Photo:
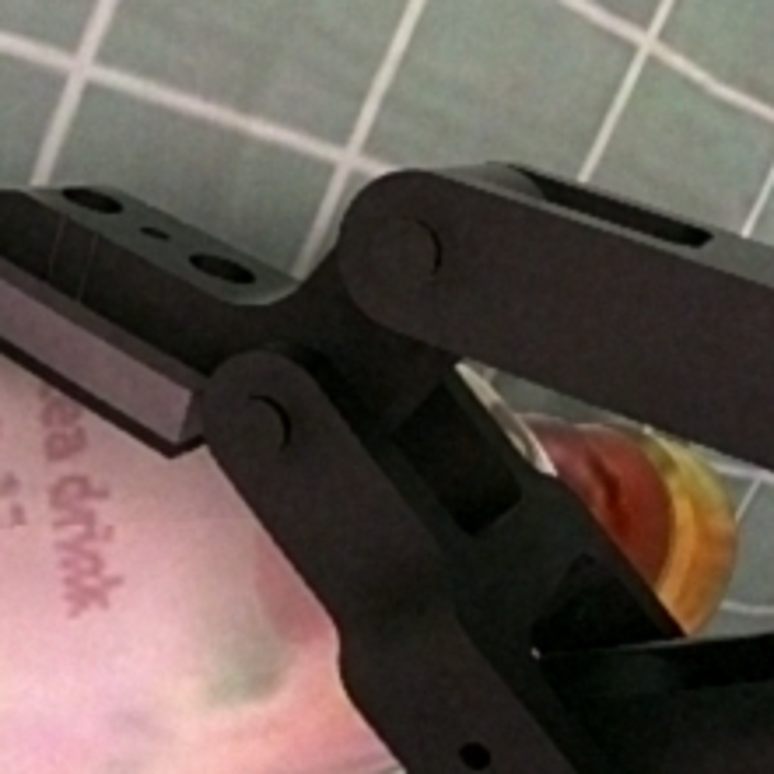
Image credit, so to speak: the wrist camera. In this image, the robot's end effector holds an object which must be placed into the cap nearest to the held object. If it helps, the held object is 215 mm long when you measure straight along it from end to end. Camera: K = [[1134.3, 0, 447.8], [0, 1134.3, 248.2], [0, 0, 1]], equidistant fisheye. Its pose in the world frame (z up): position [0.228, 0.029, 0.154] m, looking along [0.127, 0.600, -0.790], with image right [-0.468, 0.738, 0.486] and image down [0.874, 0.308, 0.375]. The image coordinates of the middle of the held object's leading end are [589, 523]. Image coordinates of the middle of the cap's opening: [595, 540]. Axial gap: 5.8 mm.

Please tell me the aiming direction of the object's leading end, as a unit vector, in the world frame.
[-0.16, 0.97, -0.16]
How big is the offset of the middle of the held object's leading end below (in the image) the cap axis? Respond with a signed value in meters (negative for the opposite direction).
-0.003
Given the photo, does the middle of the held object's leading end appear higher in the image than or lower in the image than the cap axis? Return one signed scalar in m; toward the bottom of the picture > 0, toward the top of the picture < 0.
-0.003
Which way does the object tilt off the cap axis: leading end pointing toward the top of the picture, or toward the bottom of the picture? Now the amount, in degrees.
up, 12.3°
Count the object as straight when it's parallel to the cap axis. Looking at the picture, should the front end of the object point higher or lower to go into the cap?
lower
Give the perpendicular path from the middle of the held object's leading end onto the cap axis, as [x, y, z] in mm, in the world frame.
[3.6, 0.0, -1.5]
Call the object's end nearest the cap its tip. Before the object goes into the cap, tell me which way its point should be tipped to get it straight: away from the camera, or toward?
Toward
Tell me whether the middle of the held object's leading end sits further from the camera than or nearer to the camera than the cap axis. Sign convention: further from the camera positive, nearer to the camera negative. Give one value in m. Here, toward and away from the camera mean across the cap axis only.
-0.003
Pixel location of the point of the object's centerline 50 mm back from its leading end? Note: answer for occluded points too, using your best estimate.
[364, 550]
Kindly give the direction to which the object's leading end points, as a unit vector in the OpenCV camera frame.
[0.71, 0.10, 0.69]
